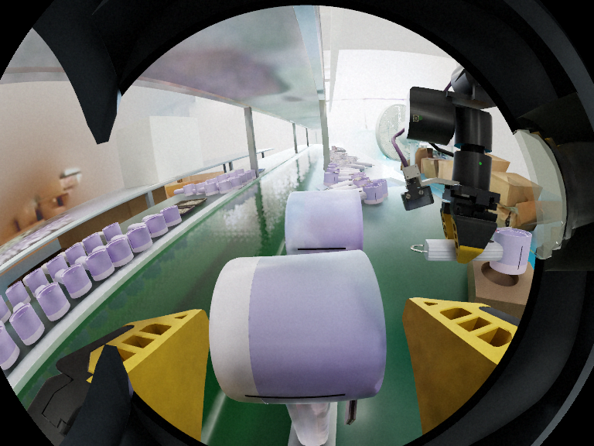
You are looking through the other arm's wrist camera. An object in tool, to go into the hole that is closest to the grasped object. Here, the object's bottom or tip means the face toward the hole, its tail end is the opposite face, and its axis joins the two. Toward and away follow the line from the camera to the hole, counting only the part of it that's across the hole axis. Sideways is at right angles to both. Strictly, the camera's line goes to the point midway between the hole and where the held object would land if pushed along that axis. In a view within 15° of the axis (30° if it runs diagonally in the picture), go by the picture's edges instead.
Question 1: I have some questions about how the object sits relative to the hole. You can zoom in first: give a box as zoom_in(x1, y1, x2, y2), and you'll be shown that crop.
zoom_in(460, 210, 560, 310)
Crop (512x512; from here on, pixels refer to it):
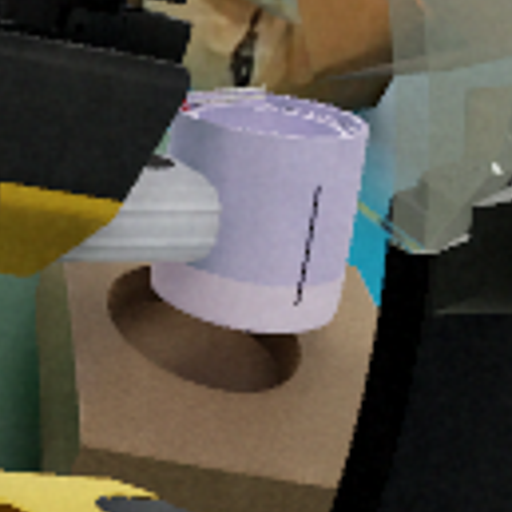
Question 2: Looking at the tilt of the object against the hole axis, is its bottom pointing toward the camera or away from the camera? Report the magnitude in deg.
8° toward
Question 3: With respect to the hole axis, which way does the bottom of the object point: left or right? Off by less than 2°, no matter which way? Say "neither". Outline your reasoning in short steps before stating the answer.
Bottom at (242, 295)
50 mm back along its center line: (269, 126)
If it were straight, that would be at (290, 138)
The difference has a component of 23.6 px left
At about 3.13 px/mm, that's 23.6 / 3.13 = 7.5 mm
Its tail end leans asin(7.5 / 50) = 9° that way, so its bottom points right
Final answer: Right
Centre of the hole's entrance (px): (205, 324)
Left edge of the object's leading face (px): (151, 276)
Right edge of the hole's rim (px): (300, 362)
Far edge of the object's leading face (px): (253, 265)
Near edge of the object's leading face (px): (229, 330)
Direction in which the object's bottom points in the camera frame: [0.06, 0.98, 0.17]
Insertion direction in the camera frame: [0.09, 0.93, 0.36]
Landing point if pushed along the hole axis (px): (231, 328)
